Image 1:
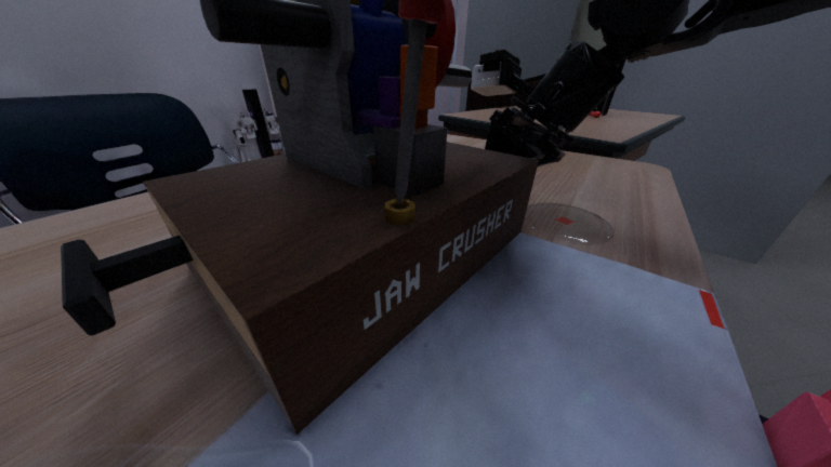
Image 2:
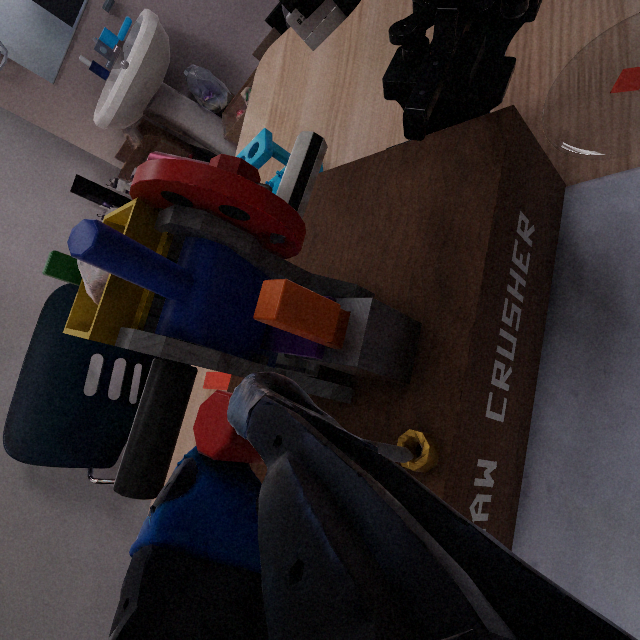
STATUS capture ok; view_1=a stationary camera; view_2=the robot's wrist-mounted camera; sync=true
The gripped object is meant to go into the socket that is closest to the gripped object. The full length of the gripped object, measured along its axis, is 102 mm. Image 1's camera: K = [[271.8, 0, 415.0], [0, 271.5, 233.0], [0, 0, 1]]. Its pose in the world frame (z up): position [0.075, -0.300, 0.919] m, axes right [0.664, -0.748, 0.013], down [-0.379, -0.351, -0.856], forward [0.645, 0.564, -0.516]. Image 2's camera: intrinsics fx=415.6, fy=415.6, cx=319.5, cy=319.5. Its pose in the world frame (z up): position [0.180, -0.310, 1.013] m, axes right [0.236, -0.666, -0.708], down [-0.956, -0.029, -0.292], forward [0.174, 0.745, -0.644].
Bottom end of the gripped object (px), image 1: (399,202)
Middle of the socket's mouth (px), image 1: (399,204)
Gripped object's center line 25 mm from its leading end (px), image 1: (404,154)
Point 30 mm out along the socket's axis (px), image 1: (398,146)
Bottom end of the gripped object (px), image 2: (411,456)
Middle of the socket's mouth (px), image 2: (411,449)
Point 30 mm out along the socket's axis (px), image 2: (366,442)
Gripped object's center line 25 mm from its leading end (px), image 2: (380,451)
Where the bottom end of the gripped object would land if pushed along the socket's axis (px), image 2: (415,456)
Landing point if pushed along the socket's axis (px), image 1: (399,207)
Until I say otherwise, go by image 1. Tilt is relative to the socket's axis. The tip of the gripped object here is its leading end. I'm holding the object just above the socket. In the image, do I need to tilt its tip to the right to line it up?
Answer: Yes
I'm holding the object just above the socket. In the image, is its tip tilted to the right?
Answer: No
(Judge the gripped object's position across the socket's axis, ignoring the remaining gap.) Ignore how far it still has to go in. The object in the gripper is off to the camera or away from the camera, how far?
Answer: To the camera, 3 mm.
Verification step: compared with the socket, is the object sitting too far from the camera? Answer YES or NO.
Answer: NO
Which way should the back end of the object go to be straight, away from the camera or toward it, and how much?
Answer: Away from the camera, 4 degrees.
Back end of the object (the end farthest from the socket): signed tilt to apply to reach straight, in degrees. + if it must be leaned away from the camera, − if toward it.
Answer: 4°
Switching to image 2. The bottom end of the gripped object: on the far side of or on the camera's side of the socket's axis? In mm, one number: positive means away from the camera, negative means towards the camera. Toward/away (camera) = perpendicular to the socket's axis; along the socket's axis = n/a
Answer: -2
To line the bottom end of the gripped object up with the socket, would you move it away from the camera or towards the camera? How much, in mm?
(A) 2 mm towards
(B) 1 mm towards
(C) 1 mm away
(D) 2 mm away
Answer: D
